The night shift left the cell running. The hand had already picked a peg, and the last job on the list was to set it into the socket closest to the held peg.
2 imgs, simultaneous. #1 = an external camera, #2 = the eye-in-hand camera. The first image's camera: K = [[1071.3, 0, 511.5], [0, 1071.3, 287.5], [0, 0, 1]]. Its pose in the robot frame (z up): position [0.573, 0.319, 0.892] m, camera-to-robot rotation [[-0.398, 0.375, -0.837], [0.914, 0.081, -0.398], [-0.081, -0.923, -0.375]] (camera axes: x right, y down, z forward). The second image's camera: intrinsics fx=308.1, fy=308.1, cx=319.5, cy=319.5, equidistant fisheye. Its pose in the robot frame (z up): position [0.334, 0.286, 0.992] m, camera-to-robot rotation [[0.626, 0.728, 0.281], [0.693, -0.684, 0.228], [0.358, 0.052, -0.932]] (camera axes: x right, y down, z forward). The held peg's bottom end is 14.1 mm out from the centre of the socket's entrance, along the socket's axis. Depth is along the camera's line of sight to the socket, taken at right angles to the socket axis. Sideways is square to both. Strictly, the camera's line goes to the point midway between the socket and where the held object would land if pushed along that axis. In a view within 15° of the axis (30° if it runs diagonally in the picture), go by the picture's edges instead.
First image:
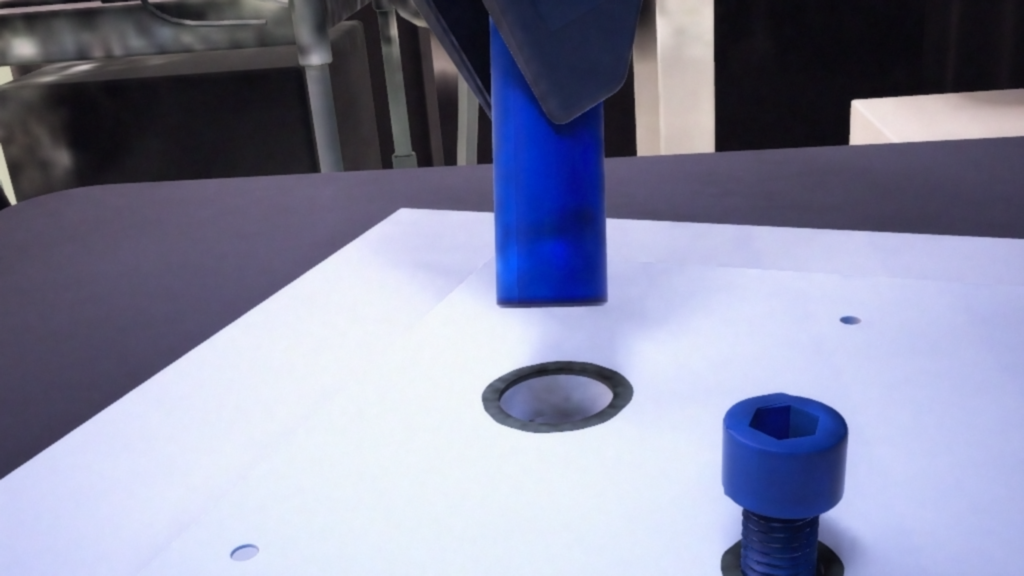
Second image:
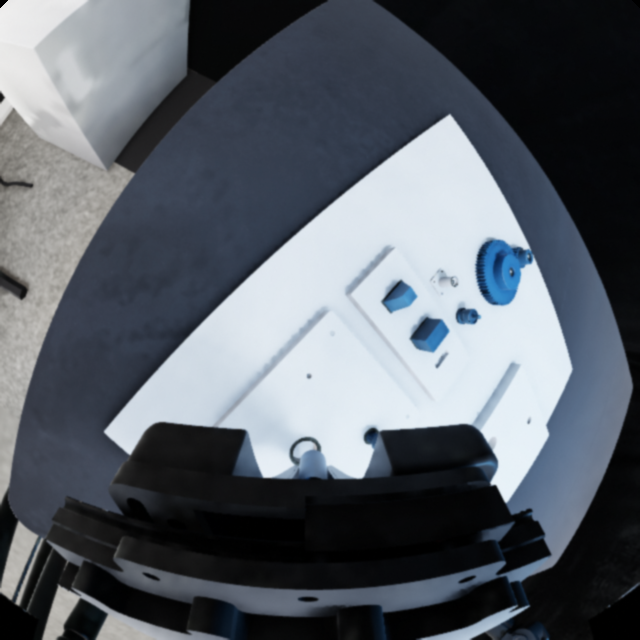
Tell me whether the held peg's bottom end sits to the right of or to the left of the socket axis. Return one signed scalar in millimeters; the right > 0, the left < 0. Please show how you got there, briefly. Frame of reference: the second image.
Leading end at [313, 461], socket at [305, 452]
Gap along the axis ≈ 14.1 mm
Pushed straight in, it lands at [305, 451]
Its miss has a component of 0.5 px to the right
Scale that way ≈ 1.51 px/mm
Offset = 0.5 / 1.51 = 0.3 mm
=> 0.3
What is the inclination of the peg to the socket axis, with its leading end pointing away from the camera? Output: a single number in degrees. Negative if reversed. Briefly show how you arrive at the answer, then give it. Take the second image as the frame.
Leading end at [313, 461]
30 mm back along its center line: [313, 478]
If it were straight, that would be at [332, 486]
The difference has a component of 14.9 px nearer to the camera
At about 1.43 px/mm, that's 14.9 / 1.43 = 10.4 mm
Its rear end leans asin(10.4 / 30) = 20° that way, so its leading end points further from the camera
=> 20
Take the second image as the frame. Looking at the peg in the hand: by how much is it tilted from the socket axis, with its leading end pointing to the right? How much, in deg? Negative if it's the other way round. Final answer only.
10
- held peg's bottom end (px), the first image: [552, 306]
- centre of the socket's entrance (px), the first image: [555, 394]
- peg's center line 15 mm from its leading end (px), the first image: [549, 202]
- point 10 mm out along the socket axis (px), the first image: [551, 333]
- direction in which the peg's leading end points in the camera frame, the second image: [-0.02, 0.15, 0.99]
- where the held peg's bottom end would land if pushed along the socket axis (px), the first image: [558, 394]
